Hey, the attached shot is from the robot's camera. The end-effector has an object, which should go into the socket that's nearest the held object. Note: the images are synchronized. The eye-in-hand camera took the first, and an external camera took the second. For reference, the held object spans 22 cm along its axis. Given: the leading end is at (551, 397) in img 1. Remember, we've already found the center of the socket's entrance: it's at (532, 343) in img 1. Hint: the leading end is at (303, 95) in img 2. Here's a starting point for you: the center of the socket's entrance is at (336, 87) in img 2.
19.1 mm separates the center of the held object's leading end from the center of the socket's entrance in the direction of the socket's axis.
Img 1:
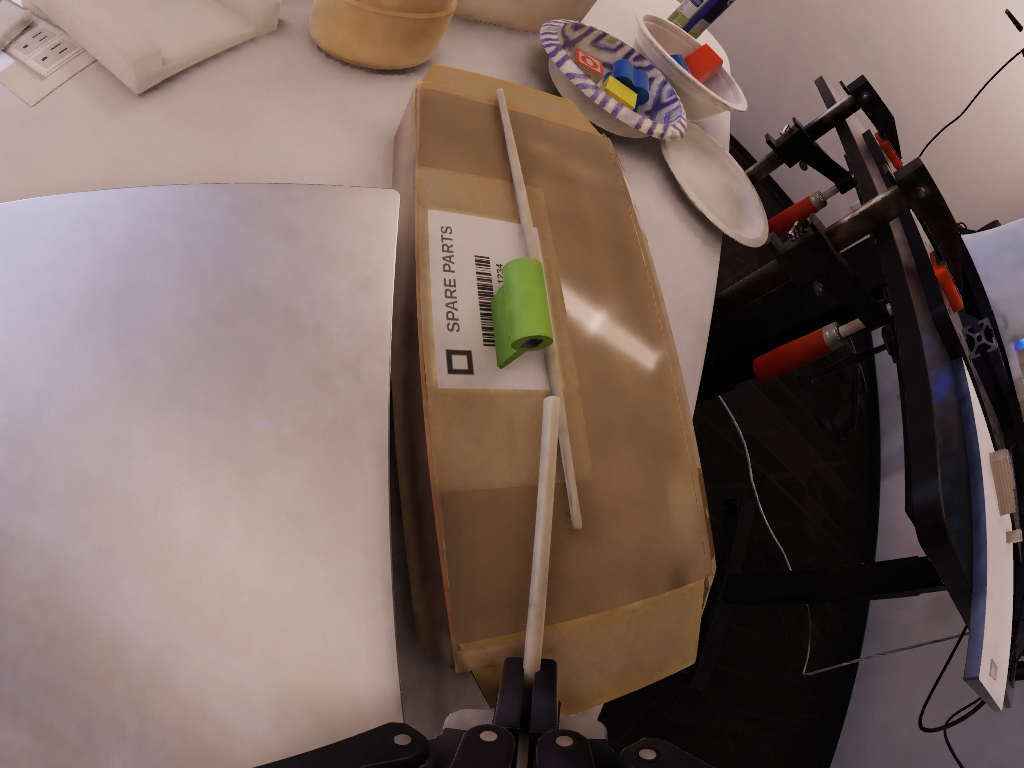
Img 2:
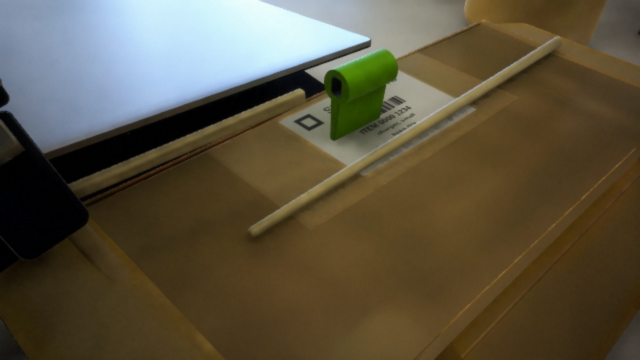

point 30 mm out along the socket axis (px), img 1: (543, 436)
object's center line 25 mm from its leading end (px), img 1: (546, 481)
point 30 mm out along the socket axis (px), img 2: (275, 113)
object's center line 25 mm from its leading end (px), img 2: (241, 121)
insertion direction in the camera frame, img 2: [0.72, -0.40, 0.56]
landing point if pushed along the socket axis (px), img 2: (340, 79)
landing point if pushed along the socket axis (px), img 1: (543, 339)
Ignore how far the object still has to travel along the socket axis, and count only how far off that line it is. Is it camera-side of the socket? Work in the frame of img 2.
Yes.
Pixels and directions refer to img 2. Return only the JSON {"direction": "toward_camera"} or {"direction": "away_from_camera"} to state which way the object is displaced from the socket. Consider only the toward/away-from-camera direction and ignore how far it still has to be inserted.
{"direction": "toward_camera"}
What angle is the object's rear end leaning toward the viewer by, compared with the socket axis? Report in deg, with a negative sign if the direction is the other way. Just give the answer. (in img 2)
-10
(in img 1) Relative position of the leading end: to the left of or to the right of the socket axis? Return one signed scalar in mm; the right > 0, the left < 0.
+4
